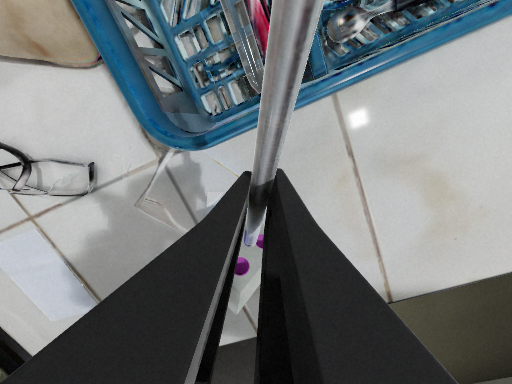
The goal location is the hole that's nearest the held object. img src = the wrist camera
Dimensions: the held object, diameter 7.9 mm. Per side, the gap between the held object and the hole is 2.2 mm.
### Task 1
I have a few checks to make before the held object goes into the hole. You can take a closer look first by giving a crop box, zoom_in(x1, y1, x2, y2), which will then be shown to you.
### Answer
zoom_in(200, 200, 300, 300)
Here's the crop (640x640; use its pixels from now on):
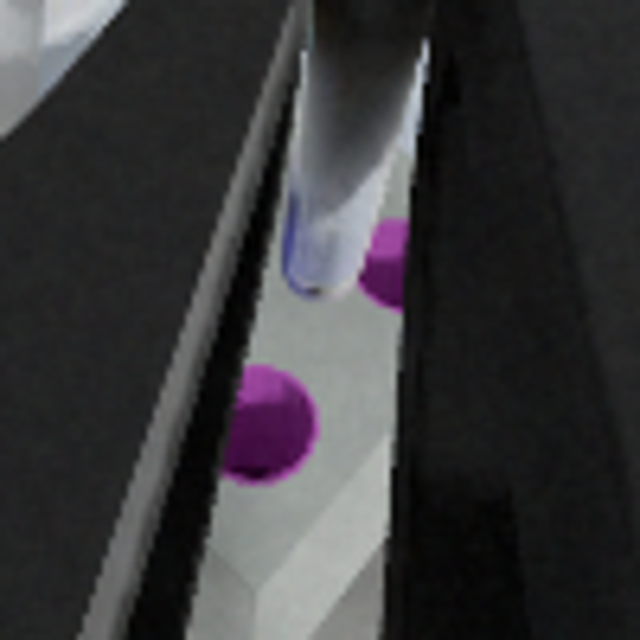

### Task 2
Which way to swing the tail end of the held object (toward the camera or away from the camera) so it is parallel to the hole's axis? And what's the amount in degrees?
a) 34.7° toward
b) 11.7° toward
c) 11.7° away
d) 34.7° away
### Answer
c

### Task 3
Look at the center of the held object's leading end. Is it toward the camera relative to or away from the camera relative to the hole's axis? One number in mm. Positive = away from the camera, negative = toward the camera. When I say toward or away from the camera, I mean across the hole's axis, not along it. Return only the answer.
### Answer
2.6

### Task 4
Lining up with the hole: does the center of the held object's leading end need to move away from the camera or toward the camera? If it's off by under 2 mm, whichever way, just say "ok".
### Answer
Toward

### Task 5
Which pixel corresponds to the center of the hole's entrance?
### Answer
(257, 422)

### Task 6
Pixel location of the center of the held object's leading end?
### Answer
(321, 263)

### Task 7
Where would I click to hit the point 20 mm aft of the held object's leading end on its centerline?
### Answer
(339, 172)

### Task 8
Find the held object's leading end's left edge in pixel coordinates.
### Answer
(280, 257)

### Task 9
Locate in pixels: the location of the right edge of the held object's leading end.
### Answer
(361, 270)

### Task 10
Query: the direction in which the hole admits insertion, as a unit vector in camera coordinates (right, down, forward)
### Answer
[-0.12, 0.74, 0.66]

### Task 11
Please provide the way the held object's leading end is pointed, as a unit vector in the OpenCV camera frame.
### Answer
[-0.10, 0.59, 0.80]

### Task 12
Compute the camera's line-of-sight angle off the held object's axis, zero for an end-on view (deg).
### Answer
21.5

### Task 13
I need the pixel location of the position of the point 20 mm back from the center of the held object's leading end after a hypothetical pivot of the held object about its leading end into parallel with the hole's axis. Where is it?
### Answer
(345, 130)

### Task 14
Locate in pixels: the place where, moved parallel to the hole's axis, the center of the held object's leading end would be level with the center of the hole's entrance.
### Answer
(295, 406)
